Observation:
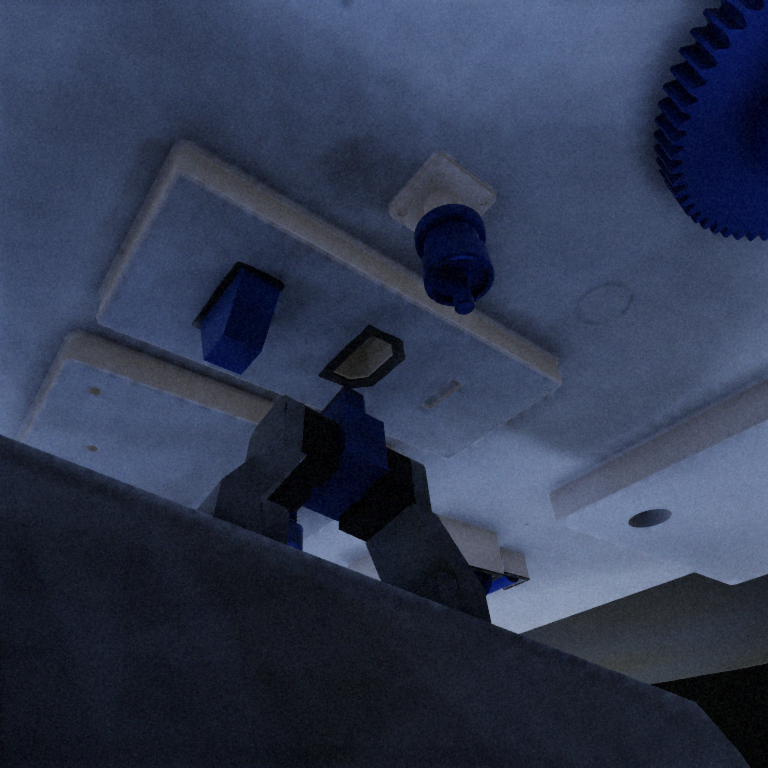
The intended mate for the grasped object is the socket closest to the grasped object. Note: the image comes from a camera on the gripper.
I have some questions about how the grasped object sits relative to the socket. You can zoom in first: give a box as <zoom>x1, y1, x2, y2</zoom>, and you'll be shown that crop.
<zoom>190, 230, 490, 530</zoom>
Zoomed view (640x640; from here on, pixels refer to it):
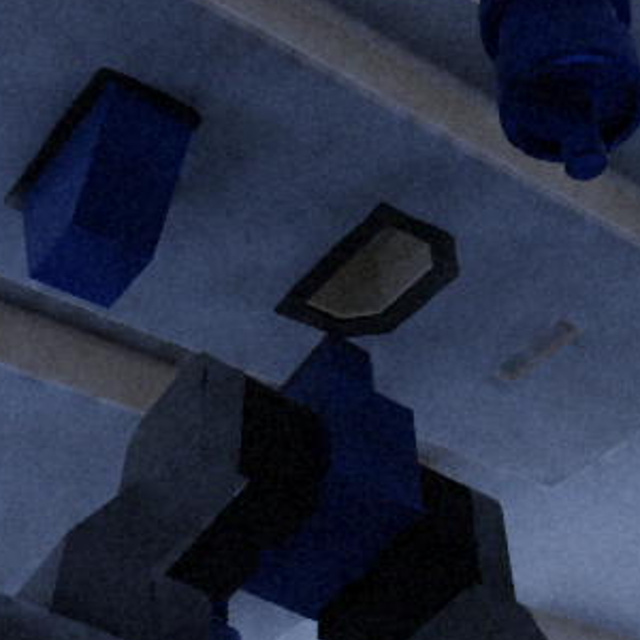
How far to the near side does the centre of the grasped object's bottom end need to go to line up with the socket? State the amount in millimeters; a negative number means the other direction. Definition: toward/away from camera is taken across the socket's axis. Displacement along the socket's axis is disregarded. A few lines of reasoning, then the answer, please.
Leading end at (318, 387), socket at (375, 281)
Gap along the axis ≈ 9.9 mm
Pushed straight in, it lands at (317, 326)
Its miss has a component of 43.3 px to the far side
Scale that way ≈ 5.02 px/mm
Offset = 43.3 / 5.02 = 8.6 mm
So: 8.6
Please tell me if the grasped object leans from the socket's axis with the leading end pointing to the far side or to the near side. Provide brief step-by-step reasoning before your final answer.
If it were straight, the grasped object would be seen about 54° from end-on
It's seen about 41° from end-on
Its tail end leans 54 - 41 = 13° to the near side, so its leading end points to the far side
So: far side
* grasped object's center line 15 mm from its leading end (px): (319, 472)
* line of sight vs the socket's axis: 49°
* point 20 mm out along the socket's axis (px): (382, 411)
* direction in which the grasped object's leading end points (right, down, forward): [-0.07, -0.61, 0.79]
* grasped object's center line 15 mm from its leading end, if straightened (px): (320, 490)
